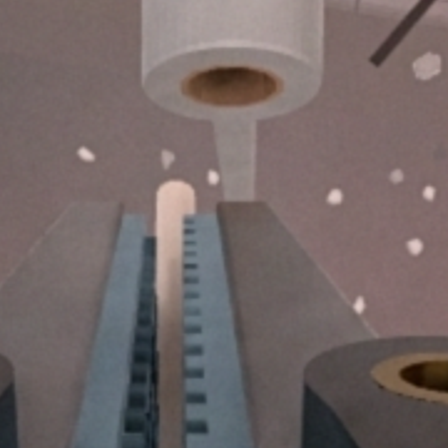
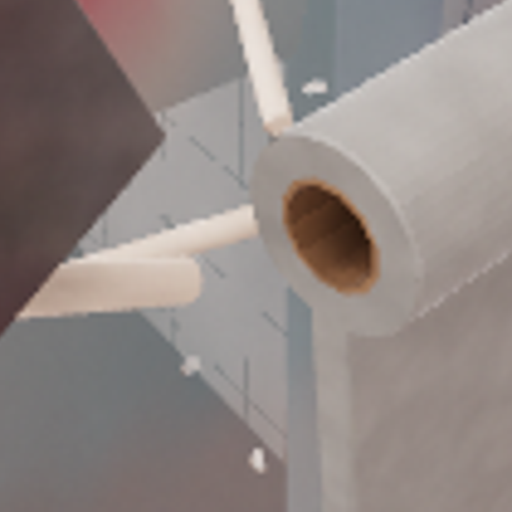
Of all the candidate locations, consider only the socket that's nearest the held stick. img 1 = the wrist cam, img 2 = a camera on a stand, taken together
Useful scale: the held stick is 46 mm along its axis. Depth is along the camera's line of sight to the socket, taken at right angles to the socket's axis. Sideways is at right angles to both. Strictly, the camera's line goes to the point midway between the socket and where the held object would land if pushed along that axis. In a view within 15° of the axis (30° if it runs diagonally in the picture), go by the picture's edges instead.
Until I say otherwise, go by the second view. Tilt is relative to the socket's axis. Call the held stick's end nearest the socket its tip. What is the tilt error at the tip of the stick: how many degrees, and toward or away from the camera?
22° away from the camera
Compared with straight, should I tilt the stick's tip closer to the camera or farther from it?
Closer to the camera.
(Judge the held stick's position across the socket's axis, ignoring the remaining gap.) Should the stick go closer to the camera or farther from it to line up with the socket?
Closer
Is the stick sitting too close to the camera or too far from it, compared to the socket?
Too far
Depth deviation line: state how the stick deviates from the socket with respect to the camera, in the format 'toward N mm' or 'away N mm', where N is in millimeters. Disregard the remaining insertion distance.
away 5.4 mm
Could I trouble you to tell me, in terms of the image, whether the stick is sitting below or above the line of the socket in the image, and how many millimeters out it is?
Above, 3.4 mm
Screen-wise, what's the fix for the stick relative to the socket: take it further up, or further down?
Take it further down on the screen.
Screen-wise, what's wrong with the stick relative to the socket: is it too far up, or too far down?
It's too far up on the screen.
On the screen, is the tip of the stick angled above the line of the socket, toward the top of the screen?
No
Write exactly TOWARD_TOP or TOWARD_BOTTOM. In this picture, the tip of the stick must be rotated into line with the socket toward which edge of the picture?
TOWARD_TOP
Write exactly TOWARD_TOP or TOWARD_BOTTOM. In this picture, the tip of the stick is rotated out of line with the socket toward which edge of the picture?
TOWARD_BOTTOM
